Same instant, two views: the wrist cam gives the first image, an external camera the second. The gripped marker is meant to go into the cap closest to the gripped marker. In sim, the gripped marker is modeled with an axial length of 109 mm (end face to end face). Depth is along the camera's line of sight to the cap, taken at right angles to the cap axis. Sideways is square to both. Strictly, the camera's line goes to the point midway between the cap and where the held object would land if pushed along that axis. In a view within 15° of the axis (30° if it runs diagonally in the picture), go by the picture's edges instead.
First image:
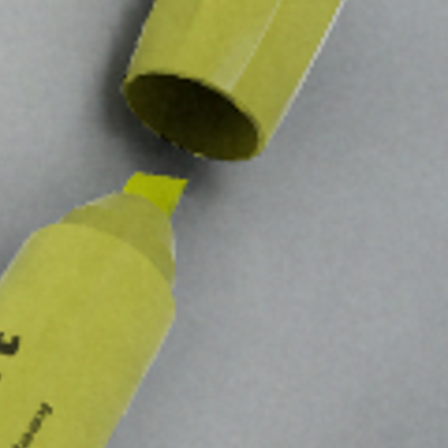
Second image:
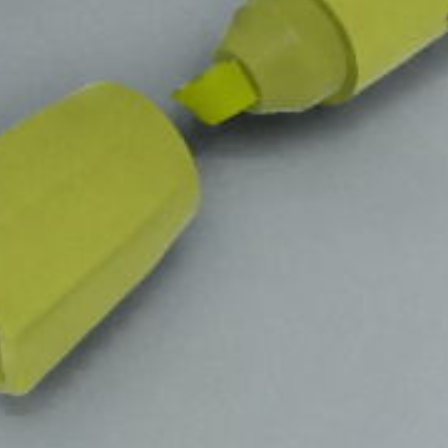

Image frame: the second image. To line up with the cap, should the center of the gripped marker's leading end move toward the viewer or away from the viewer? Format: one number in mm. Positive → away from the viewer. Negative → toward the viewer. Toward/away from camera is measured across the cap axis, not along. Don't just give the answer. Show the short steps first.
The second image: leading end at [181, 110], cap at [135, 153]
The first image: leading end at [170, 175], cap at [192, 117]
Let g be the gap along the axis, d the offset away from the second image's camera, and s the offset downward in the second image
s ≈ -0.5 mm
In the second image it looks 6.3 mm out along the axis: 0.84 g - 0.54 d = 6.3
In the first image it looks 6.2 mm out along the axis: 0.89 g + 0.46 d - 0.03 s = 6.2
Solving: g = 7.2 mm, d = -0.5 mm
=> 0.5
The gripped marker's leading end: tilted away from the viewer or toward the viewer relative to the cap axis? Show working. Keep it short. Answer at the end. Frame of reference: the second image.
Leading end at [181, 110]
20 mm back along its center line: [323, 19]
If it were straight, that would be at [292, 26]
The difference has a component of 32.9 px toward the viewer
At about 6.88 px/mm, that's 32.9 / 6.88 = 4.8 mm
Its back end leans asin(4.8 / 20) = 14° that way, so its leading end points away from the viewer
=> away
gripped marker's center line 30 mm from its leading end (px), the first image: [37, 397]
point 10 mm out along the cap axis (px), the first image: [152, 196]
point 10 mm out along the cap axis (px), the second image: [199, 103]
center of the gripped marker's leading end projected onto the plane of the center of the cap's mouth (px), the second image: [133, 147]
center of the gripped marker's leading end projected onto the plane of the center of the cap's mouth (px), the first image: [198, 117]
